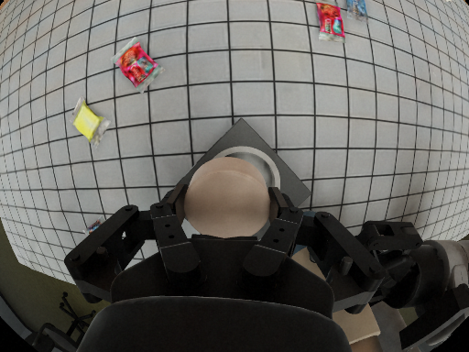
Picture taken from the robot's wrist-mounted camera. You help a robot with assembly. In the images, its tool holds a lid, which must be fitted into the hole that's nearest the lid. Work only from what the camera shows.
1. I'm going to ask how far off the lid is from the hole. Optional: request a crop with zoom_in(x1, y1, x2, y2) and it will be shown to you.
zoom_in(120, 80, 290, 250)
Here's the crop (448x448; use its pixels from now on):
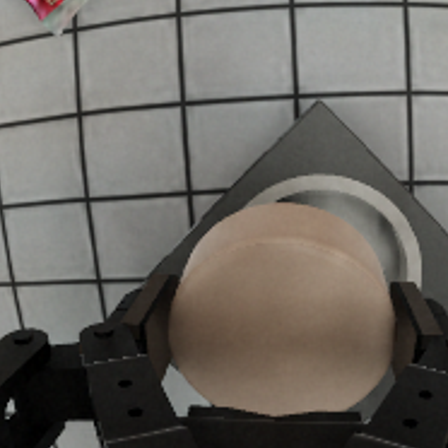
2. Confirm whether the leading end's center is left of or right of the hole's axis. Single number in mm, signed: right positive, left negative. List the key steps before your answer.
Leading end at (283, 297), hole at (320, 278)
Gap along the axis ≈ 31.0 mm
Pushed straight in, it lands at (285, 267)
Its miss has a component of 34.2 px left
Scale that way ≈ 2.7 px/mm
Offset = 34.2 / 2.7 = 12.7 mm
=> -12.7
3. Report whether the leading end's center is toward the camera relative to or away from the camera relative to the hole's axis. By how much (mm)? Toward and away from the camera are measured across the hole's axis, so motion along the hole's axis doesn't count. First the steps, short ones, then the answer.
Leading end at (283, 297), hole at (320, 278)
Gap along the axis ≈ 31.0 mm
Pushed straight in, it lands at (285, 267)
Its miss has a component of 12.3 px toward the camera
Scale that way ≈ 2.57 px/mm
Offset = 12.3 / 2.57 = 4.8 mm
=> toward, 4.8 mm
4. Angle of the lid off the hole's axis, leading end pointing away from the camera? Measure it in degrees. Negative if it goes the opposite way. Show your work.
Leading end at (283, 297)
20 mm back along its center line: (282, 334)
If it were straight, that would be at (282, 322)
The difference has a component of 12.4 px away from the camera
At about 3.27 px/mm, that's 12.4 / 3.27 = 3.8 mm
Its rear end leans asin(3.8 / 20) = 11° that way, so its leading end points toward the camera
=> -11
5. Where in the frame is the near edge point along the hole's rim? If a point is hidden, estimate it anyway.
(316, 189)
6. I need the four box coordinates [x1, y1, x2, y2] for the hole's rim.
[231, 189, 408, 358]
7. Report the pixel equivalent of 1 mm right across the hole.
2.7
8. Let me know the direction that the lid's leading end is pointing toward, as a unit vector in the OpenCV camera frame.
[0.00, -0.45, 0.89]
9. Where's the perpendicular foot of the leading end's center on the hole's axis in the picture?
(324, 309)
